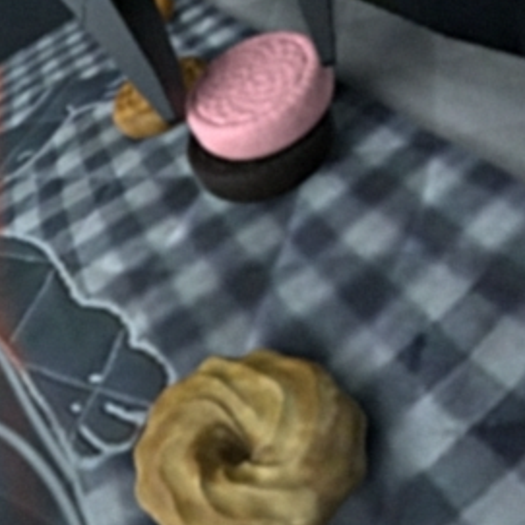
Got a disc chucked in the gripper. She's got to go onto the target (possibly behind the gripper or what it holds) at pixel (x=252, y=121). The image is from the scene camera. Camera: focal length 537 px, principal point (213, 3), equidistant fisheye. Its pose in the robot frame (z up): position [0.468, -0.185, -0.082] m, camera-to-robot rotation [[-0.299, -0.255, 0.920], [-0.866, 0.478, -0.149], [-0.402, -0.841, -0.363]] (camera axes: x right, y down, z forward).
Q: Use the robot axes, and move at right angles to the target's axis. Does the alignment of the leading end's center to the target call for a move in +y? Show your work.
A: Move right ≈ -5.1 mm, along [-0.15, -0.99, 0.00]
Move away from the camera ≈ -1.7 mm, along [0.99, -0.15, 0.00]
y: -5.1 × -0.99 + -1.7 × -0.15 = 5.3 mm
=> Yes
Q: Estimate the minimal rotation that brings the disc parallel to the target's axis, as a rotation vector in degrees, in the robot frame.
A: [5, 2, 0]
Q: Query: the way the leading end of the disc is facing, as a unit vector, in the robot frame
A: [0.04, -0.08, -1.00]
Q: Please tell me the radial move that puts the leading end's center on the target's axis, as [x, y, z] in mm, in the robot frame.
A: [-0.9, 5.3, 0.0]
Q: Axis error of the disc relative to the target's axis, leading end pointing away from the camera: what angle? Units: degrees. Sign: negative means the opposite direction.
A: +3
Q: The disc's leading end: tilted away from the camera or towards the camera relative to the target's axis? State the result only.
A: Away
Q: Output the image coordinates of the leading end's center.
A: (265, 104)
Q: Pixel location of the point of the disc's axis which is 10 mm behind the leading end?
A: (249, 77)
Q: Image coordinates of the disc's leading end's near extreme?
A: (287, 146)
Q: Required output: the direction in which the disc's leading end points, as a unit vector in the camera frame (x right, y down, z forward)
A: [0.46, 0.79, 0.41]
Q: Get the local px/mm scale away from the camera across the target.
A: 2.1
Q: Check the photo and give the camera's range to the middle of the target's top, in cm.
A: 14.5 cm
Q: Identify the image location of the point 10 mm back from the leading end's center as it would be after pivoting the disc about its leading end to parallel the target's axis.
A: (251, 74)
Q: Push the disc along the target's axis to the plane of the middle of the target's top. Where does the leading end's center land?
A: (268, 110)
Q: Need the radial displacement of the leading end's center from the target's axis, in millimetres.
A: 5.4
